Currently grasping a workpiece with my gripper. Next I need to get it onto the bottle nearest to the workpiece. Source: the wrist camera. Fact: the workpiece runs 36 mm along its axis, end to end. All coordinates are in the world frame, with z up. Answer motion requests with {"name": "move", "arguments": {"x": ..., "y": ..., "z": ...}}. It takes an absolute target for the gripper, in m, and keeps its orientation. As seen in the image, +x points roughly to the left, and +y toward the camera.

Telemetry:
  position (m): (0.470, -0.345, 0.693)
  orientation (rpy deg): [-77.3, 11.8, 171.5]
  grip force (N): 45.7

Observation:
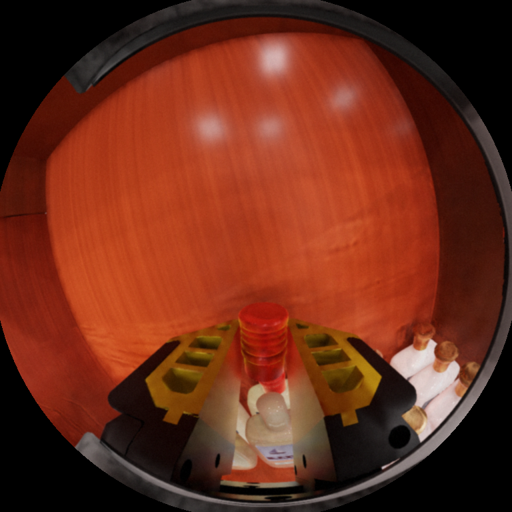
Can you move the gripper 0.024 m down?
{"name": "move", "arguments": {"x": 0.470, "y": -0.345, "z": 0.669}}
